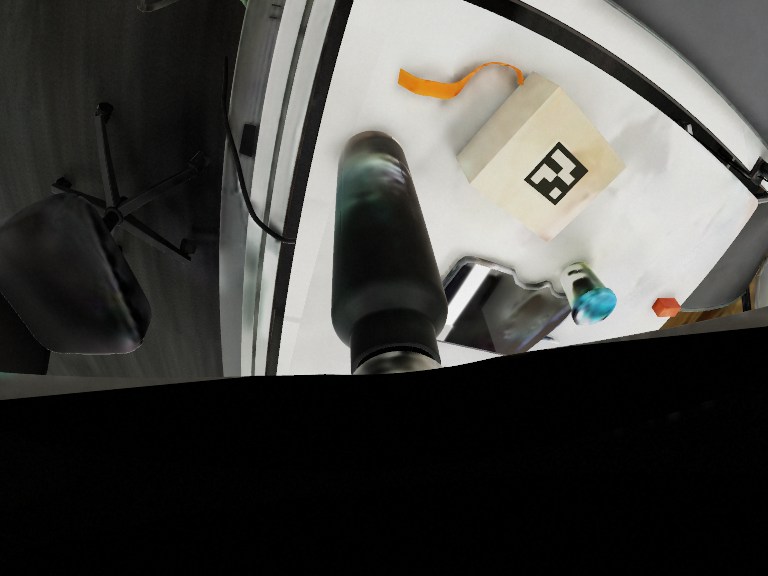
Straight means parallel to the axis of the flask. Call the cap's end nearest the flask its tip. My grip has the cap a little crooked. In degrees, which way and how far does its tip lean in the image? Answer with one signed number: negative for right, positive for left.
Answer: -3°
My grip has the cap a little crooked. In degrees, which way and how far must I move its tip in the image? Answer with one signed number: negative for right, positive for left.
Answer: 3°
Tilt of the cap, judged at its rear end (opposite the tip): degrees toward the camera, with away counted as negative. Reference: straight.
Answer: 29°
